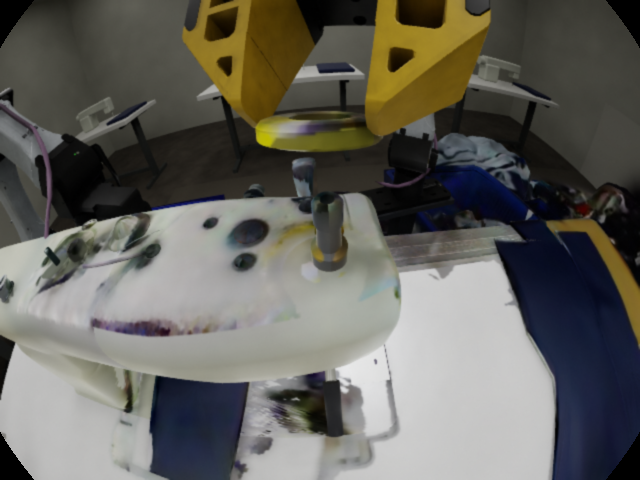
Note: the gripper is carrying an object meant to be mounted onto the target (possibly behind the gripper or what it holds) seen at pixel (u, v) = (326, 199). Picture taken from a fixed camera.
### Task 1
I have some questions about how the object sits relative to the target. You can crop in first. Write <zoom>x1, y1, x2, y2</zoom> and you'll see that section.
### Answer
<zoom>210, 60, 420, 270</zoom>
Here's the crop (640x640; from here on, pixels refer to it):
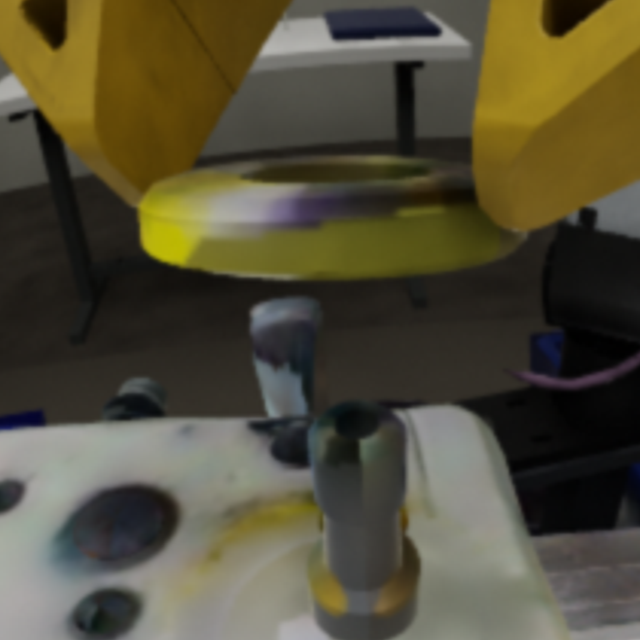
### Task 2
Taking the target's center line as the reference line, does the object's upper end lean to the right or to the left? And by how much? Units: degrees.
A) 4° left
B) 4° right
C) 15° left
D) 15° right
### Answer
B
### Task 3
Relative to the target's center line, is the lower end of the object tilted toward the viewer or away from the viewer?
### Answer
toward
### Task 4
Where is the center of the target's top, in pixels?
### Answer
[355, 424]
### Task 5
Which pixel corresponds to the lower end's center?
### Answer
[339, 229]
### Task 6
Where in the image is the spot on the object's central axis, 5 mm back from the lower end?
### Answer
[339, 177]
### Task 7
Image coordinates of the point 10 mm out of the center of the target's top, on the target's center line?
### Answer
[350, 348]
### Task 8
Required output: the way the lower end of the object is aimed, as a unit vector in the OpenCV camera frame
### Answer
[-0.01, 0.81, 0.59]
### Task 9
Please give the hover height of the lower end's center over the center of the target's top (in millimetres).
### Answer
24 mm
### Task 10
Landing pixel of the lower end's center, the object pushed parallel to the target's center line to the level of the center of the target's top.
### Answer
[352, 424]
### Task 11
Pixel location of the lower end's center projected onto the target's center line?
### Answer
[342, 228]
